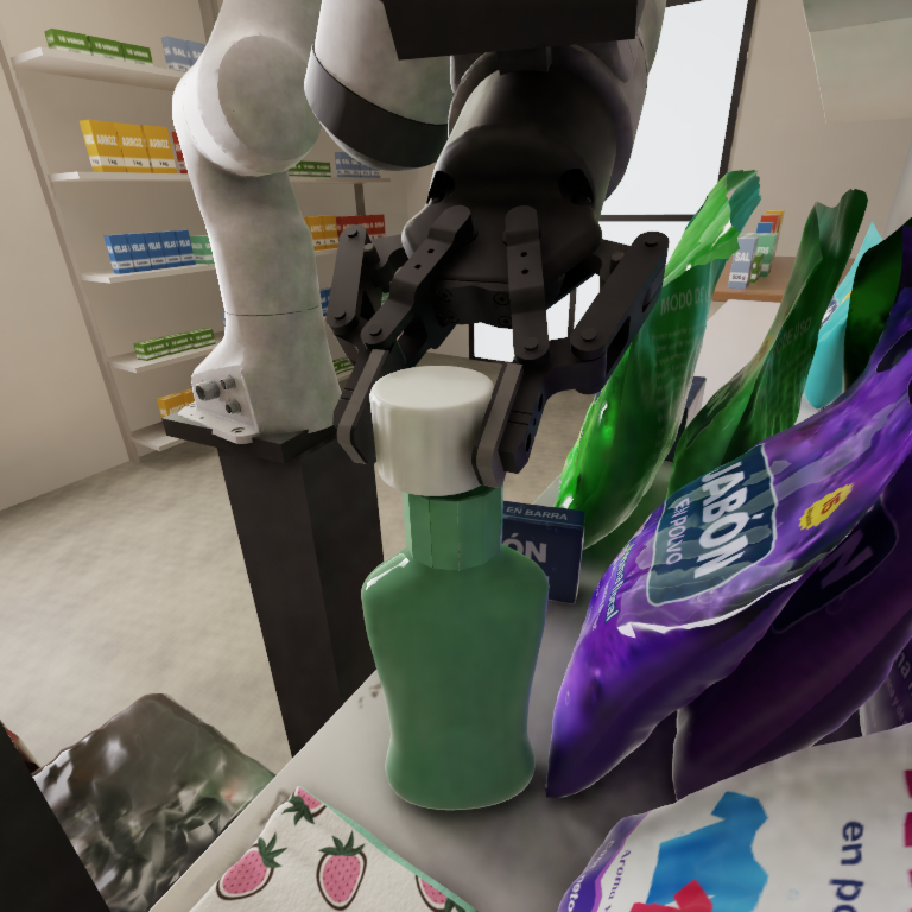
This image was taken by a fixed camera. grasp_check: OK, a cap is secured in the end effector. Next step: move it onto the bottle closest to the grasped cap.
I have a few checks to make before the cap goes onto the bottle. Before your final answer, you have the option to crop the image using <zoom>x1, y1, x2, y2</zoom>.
<zoom>290, 320, 510, 540</zoom>
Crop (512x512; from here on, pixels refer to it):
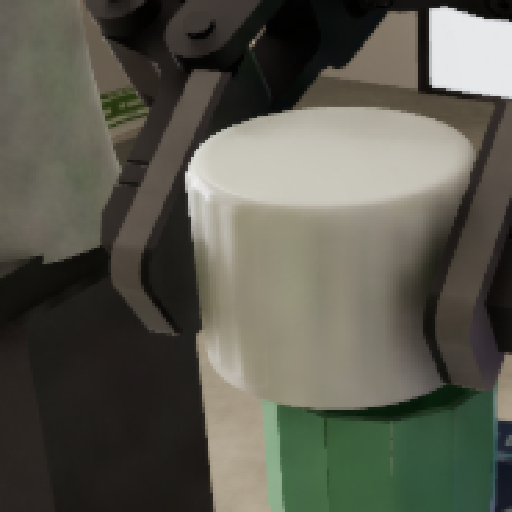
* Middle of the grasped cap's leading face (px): (343, 339)
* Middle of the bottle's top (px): (380, 362)
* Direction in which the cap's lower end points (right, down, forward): [0.03, 0.87, 0.49]
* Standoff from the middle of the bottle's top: 3.2 mm
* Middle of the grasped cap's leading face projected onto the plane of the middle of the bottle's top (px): (344, 356)
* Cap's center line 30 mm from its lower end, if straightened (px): (335, 157)
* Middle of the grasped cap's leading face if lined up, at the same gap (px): (379, 344)

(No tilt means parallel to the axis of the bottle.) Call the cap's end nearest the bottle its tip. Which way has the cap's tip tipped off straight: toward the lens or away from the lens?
Away from the lens, by 3.8°.

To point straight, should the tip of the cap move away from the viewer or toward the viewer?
toward
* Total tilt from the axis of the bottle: 3.8°
